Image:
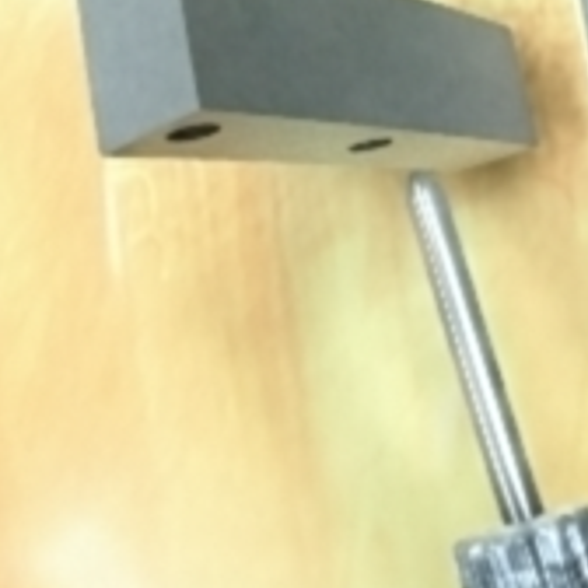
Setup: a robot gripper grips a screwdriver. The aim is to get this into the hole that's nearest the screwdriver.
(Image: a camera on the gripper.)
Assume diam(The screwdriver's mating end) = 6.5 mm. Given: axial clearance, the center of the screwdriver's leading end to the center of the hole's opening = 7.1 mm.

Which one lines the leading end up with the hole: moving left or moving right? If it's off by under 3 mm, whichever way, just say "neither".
left

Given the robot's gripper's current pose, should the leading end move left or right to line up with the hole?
left

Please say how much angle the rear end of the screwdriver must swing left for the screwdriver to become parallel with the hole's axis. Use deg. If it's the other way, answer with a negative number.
4.1

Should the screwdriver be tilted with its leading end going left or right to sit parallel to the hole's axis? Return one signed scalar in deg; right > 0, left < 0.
4.1

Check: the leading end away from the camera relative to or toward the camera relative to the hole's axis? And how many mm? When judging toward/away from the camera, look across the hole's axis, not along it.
Can't tell exactly from this view: probably between 8.0 mm toward and 5.0 mm away. I'd look again from closer, or from another side.

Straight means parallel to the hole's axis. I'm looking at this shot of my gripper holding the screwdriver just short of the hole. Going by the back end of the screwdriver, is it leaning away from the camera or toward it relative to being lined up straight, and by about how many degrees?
Toward the camera, 6.8°

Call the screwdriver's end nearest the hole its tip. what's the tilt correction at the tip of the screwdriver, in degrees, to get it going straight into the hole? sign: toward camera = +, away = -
+6.8°

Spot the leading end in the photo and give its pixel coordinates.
[418, 173]

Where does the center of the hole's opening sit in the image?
[369, 145]

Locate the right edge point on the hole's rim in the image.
[391, 140]

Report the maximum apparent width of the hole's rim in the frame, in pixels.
45 px

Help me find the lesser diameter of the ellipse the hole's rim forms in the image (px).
9 px

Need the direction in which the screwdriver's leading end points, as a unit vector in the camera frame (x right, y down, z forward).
[-0.27, -0.95, 0.16]

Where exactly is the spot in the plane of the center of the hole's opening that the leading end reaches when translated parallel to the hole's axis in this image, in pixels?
[408, 131]

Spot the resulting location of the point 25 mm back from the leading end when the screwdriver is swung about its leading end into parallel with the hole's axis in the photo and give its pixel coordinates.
[451, 325]
